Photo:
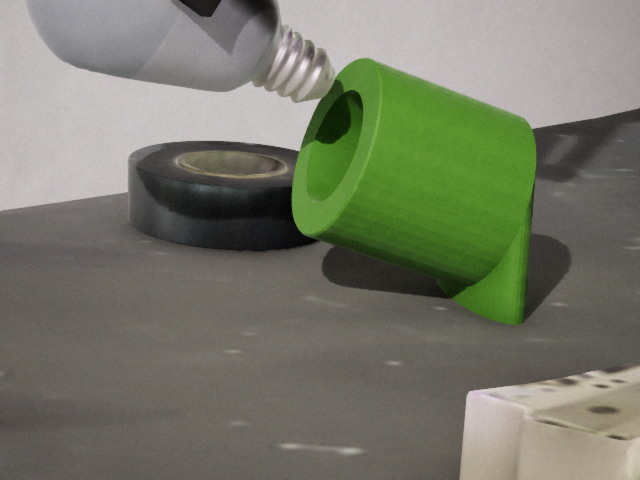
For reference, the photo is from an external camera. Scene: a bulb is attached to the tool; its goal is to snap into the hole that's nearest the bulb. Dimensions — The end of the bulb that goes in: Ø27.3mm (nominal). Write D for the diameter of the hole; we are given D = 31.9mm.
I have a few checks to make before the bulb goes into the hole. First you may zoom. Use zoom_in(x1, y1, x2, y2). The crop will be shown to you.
zoom_in(30, 0, 400, 370)
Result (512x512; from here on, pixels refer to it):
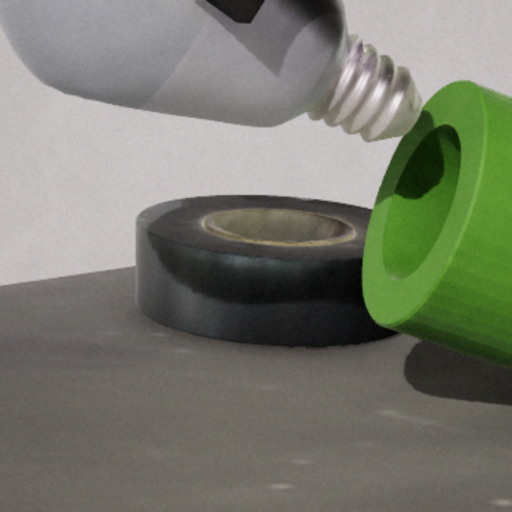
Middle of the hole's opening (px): (420,202)
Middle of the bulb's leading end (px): (415,119)
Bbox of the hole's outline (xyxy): [382, 125, 461, 280]
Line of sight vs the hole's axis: 69 deg
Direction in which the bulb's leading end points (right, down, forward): [0.83, 0.42, 0.36]
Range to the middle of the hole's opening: 48.5 cm
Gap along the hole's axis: 6 mm
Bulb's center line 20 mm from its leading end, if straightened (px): (322,85)
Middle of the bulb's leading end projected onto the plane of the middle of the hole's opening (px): (443,130)
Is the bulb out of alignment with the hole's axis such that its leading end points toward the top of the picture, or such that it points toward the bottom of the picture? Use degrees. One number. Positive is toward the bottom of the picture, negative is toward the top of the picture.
8
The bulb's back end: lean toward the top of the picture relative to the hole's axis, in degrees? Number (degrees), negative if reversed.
8
